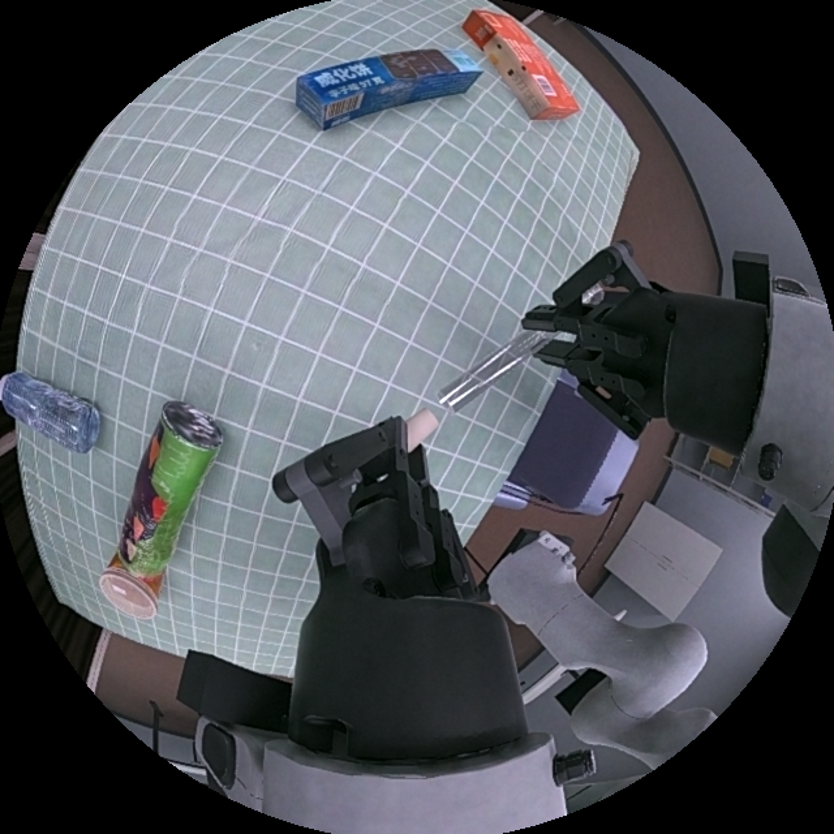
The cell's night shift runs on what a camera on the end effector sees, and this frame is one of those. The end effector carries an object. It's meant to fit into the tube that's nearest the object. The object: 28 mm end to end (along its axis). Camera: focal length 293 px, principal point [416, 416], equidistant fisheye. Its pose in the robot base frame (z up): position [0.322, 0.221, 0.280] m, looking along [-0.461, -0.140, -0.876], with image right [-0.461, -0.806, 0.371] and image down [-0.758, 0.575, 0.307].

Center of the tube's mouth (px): [444, 403]
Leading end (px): [432, 416]
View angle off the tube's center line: 75°
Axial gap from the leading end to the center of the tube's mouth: 11.7 mm
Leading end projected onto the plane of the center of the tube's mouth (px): [446, 406]
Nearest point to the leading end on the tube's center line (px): [430, 413]
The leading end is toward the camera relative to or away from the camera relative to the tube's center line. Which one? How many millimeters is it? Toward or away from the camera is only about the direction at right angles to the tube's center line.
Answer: Unclear from this view: probably between 12.0 mm toward and 3.0 mm away. I'd look again from closer, or from another side.
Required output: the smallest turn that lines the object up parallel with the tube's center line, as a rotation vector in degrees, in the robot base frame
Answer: [1, 0, -4]
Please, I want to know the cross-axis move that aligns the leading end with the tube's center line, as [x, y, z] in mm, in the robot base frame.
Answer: [1.5, 0.0, -1.2]
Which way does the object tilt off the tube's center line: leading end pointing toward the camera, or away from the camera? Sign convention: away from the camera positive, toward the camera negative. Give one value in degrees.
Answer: -3
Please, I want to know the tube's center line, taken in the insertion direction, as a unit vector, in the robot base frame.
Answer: [0.00, -1.00, -0.01]
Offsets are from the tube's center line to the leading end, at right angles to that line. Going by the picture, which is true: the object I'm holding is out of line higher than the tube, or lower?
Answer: lower
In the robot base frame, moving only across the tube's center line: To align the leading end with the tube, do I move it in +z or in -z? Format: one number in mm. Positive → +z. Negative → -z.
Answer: -1.2
